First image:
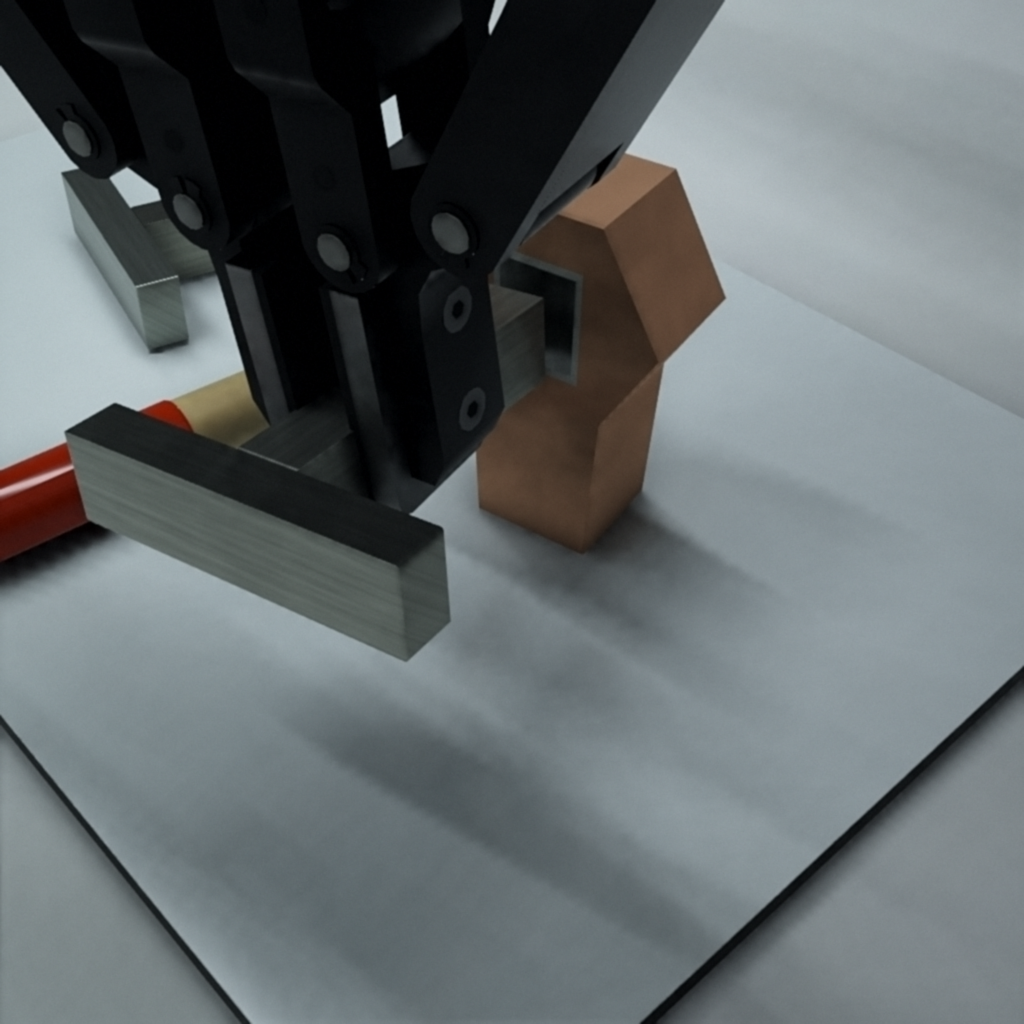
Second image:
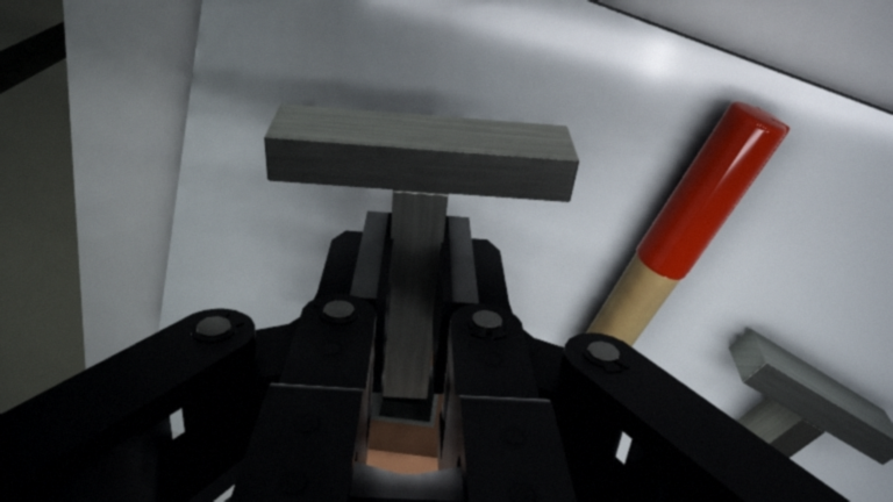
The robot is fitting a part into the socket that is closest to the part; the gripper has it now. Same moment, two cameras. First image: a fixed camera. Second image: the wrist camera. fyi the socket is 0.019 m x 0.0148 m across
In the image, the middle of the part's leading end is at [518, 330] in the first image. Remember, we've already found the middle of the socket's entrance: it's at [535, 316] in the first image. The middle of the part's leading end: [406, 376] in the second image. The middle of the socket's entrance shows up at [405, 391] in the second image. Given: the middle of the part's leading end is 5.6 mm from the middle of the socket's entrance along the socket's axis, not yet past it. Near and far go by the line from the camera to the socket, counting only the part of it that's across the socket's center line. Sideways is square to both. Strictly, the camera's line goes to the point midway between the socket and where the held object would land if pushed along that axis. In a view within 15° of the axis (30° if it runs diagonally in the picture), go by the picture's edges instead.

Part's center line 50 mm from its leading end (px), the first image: [320, 472]
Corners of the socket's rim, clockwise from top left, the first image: [500, 254], [575, 281], [570, 376], [499, 348]
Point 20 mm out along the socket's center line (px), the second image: [409, 331]
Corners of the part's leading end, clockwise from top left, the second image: [386, 354], [427, 356], [426, 400], [382, 397]
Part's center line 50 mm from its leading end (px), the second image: [418, 212]
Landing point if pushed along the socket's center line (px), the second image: [405, 392]
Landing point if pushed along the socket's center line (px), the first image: [536, 315]
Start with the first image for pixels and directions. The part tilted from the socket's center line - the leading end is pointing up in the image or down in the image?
Down
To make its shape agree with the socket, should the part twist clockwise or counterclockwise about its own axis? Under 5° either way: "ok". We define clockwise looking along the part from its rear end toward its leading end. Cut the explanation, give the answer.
Clockwise
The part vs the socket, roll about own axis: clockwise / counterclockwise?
Counterclockwise
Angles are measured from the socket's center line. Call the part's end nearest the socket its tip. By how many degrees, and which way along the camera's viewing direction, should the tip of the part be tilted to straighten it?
3° toward the camera
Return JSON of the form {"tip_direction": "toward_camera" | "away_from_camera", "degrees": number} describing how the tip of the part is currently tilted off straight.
{"tip_direction": "away_from_camera", "degrees": 3}
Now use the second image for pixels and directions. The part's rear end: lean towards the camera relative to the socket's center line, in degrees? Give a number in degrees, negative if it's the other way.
4
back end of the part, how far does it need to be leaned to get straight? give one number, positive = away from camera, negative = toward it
+4°
